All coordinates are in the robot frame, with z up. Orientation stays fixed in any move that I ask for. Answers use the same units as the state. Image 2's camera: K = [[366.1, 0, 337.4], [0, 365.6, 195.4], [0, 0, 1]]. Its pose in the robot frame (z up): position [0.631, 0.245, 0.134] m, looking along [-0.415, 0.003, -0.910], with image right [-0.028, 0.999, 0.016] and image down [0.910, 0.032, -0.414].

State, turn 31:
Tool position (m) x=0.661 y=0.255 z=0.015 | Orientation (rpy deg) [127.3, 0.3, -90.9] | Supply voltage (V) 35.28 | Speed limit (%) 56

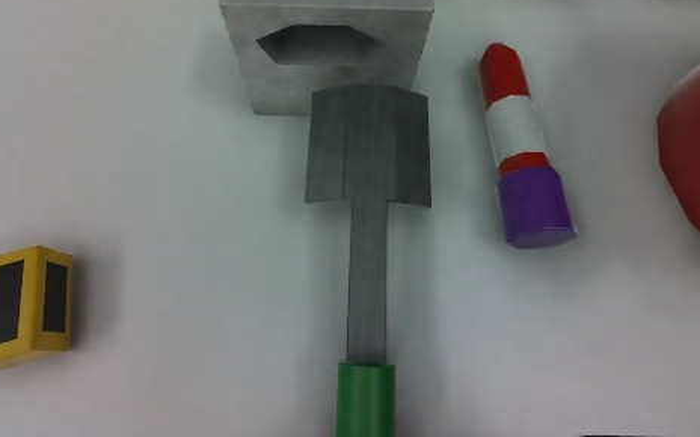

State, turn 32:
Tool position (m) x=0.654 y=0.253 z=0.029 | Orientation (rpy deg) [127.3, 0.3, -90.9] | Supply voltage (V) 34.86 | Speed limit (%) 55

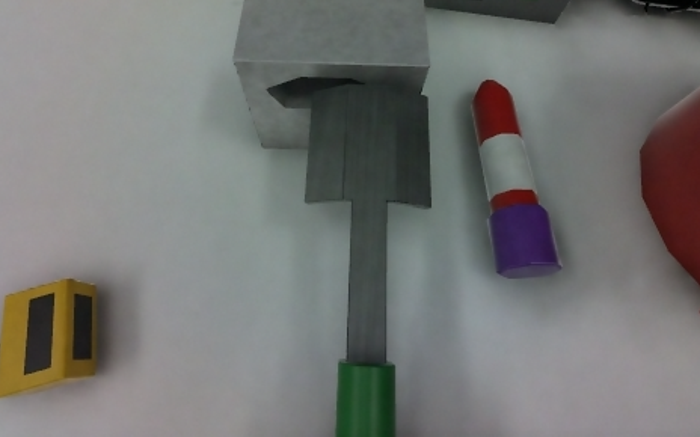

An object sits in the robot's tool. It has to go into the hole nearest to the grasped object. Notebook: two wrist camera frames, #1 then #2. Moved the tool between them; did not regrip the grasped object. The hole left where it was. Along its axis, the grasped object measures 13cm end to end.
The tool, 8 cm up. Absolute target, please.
x=0.654 y=0.253 z=0.109
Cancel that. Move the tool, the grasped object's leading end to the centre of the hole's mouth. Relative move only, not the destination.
x=-0.001 y=-0.014 z=-0.001
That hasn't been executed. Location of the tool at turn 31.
x=0.661 y=0.255 z=0.015
